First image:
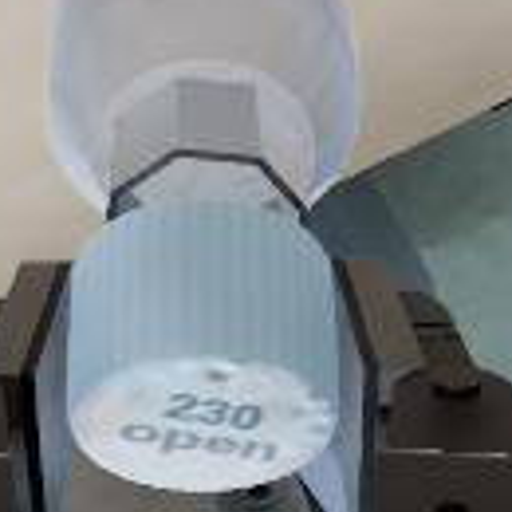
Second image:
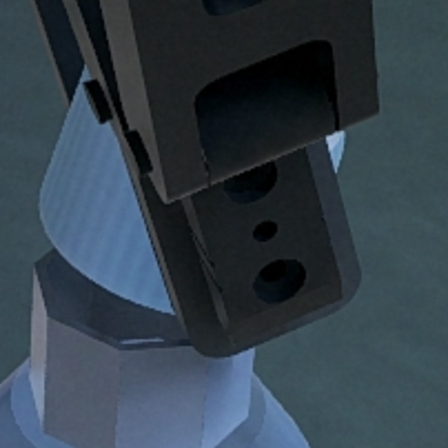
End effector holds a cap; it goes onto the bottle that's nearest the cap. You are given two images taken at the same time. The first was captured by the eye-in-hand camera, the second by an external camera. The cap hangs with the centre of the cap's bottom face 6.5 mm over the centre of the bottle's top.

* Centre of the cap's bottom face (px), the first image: (202, 281)
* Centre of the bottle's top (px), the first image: (205, 236)
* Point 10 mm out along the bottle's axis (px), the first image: (206, 283)
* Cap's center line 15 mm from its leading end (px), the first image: (202, 378)
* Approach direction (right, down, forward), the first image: [-0.01, -0.57, 0.82]
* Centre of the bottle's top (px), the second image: (146, 282)
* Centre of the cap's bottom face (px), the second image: (169, 240)
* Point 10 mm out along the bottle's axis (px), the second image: (150, 217)
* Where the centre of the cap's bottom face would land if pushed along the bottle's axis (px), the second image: (166, 282)
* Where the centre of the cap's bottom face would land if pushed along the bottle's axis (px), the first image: (202, 251)
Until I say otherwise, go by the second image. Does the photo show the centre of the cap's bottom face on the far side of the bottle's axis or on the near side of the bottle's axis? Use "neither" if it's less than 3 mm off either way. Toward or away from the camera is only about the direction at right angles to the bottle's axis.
neither
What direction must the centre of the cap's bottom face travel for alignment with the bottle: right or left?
Left
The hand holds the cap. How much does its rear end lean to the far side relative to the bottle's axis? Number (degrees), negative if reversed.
4.1
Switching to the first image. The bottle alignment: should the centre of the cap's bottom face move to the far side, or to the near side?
Near side
